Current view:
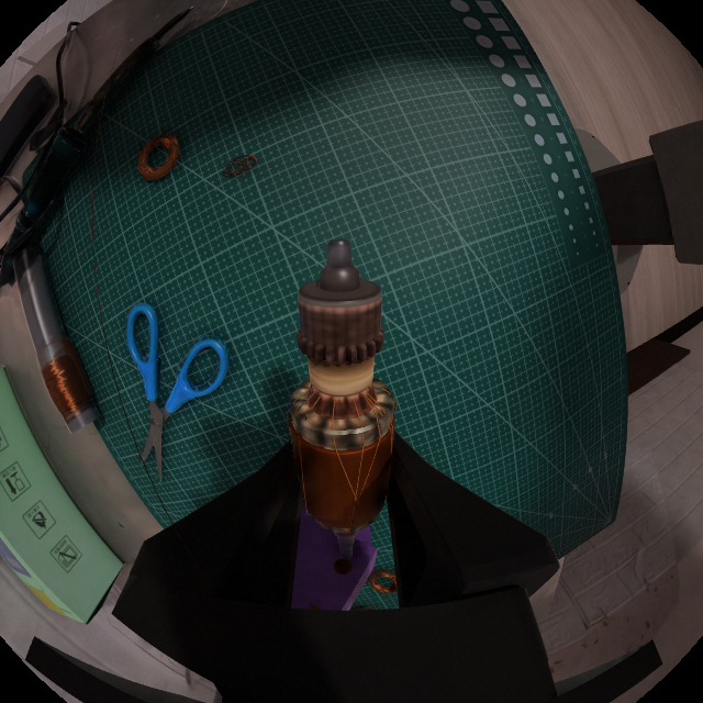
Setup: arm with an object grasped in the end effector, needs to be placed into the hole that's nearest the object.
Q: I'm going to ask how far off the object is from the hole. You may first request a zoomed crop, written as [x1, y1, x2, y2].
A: [270, 500, 380, 610]
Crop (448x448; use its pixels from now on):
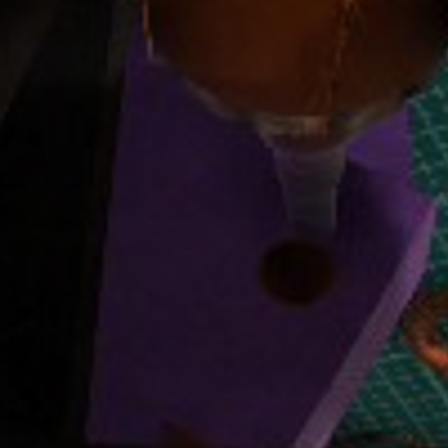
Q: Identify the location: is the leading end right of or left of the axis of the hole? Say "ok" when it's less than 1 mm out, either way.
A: right
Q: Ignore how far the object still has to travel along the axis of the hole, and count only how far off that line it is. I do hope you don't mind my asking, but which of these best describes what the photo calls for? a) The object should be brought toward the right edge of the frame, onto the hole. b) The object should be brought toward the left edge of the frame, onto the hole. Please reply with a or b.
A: b
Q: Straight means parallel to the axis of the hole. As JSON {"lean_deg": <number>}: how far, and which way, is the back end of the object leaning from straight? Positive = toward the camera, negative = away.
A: {"lean_deg": -2.7}
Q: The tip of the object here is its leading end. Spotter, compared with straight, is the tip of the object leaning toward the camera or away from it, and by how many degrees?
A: Toward the camera, 2.7°
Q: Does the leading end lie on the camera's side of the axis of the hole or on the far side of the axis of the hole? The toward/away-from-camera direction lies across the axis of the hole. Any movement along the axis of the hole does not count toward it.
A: far side
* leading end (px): [311, 222]
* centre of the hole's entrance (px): [296, 271]
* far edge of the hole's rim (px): [294, 240]
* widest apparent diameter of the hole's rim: 72 px
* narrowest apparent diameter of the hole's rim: 62 px
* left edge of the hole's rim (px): [260, 273]
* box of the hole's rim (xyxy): [261, 240, 332, 303]
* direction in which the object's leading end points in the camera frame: [0.00, 0.88, 0.48]
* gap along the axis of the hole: 3.5 mm
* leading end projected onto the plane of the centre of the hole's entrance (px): [312, 231]
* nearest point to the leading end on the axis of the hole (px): [296, 263]
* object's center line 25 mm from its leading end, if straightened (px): [308, 148]
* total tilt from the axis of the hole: 2.7°
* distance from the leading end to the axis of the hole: 6.4 mm
